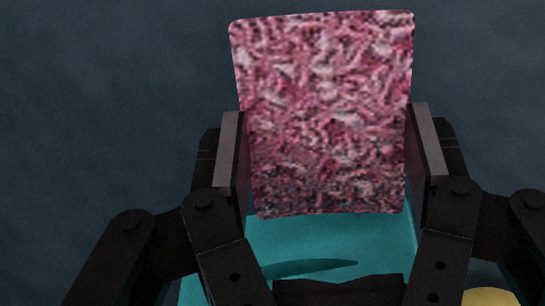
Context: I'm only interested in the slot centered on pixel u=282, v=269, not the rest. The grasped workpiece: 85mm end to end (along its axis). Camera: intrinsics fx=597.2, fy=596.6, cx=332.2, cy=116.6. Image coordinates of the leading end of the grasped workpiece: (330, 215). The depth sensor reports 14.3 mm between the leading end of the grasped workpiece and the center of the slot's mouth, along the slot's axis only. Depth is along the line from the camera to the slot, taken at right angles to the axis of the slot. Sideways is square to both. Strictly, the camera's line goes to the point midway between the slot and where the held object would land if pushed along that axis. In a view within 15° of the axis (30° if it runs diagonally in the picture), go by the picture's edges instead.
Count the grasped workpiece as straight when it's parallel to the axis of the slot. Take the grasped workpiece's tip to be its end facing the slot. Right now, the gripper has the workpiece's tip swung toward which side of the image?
Left
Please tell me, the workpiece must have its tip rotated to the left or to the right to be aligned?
To the right.
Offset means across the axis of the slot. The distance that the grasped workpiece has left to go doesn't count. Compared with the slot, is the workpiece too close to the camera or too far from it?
Too far
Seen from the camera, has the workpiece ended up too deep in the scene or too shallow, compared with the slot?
Too deep
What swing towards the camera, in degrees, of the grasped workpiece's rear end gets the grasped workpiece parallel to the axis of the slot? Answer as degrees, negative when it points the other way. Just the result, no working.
1
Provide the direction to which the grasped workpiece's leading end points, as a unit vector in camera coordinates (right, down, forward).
[0.03, 0.80, 0.61]
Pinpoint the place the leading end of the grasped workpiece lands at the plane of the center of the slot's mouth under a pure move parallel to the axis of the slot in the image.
(338, 236)
